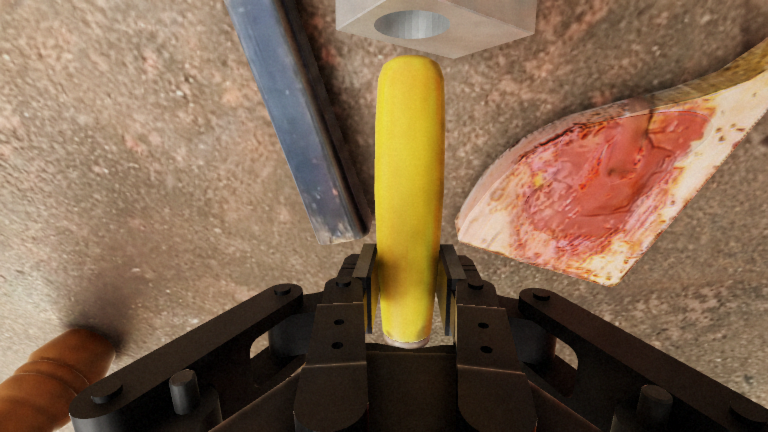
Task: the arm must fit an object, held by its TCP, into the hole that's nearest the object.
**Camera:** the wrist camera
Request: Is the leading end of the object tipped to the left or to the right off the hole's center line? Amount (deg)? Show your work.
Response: Leading end at (411, 57)
50 mm back along its center line: (409, 190)
If it were straight, that would be at (408, 191)
The difference has a component of 0.9 px to the right
At about 2.51 px/mm, that's 0.9 / 2.51 = 0.4 mm
Its tail end leans asin(0.4 / 50) = 0° that way
=> 0°
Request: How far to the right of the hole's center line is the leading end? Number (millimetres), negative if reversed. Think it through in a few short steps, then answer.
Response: Leading end at (411, 57), hole at (411, 26)
Gap along the axis ≈ 12.0 mm
Pushed straight in, it lands at (412, 23)
Its miss has a component of 0.2 px to the right
Scale that way ≈ 2.69 px/mm
Offset = 0.2 / 2.69 = 0.1 mm
=> 0.1
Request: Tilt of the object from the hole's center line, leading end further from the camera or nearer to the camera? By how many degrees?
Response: Nearer, 3°
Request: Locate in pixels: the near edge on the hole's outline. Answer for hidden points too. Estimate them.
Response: (412, 10)
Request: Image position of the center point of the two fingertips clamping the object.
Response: (407, 270)
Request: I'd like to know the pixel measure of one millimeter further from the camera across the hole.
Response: 1.0
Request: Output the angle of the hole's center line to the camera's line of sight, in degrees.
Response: 71°
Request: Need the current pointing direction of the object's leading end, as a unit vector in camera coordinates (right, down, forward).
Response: [0.00, -0.98, -0.21]
